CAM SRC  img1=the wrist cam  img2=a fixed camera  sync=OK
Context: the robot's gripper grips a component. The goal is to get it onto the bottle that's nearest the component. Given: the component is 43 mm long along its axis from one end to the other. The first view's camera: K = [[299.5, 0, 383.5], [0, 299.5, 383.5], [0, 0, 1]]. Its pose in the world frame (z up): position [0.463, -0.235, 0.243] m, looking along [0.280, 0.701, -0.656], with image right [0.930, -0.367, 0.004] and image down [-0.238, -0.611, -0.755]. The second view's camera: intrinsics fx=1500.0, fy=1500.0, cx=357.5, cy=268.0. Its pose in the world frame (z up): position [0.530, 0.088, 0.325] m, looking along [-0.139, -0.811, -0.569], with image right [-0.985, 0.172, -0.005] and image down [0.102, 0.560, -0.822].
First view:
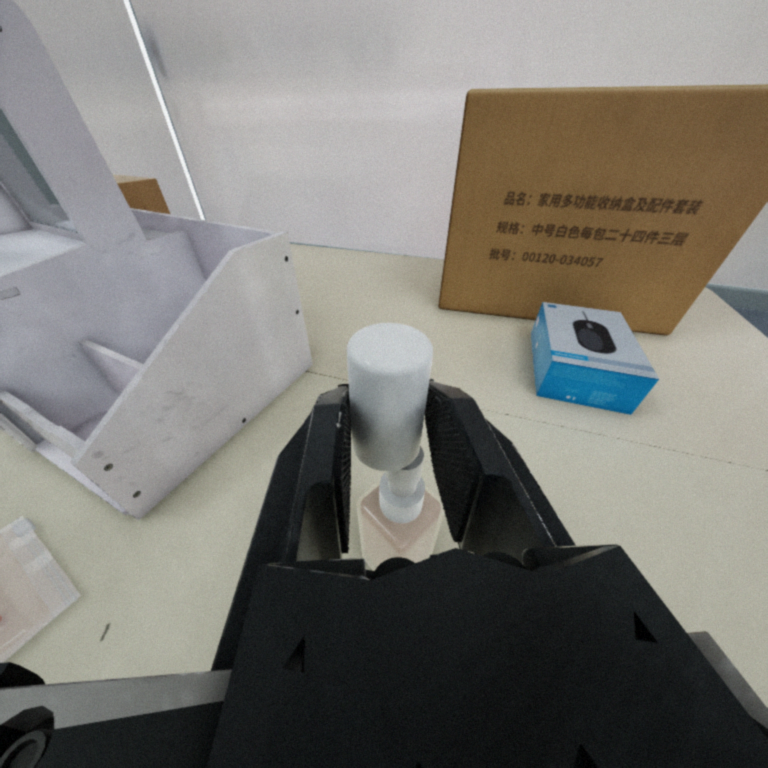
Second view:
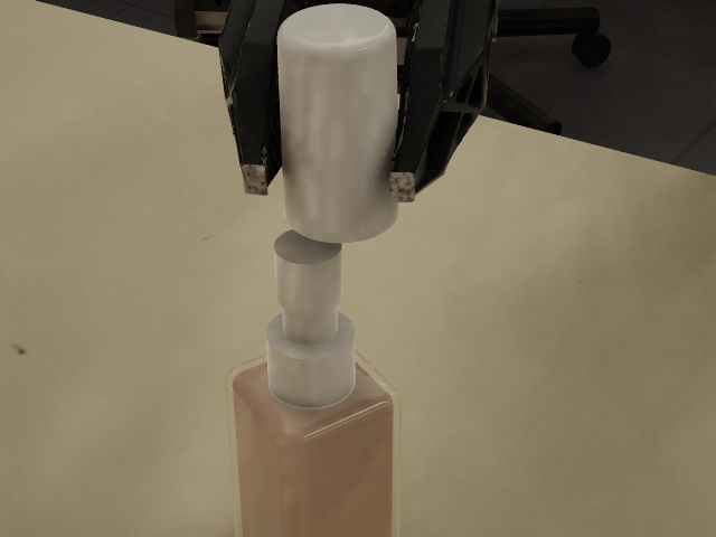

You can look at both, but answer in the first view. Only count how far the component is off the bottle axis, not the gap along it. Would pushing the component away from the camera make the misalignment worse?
No
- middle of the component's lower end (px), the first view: (386, 442)
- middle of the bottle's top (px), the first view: (405, 452)
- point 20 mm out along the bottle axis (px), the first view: (408, 415)
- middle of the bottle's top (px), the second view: (307, 242)
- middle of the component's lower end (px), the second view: (341, 212)
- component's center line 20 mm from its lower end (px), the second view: (339, 127)
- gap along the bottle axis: 7.5 mm
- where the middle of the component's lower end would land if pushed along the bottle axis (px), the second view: (342, 242)
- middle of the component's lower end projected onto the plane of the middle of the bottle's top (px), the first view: (386, 455)

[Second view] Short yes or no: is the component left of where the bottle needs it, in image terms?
No
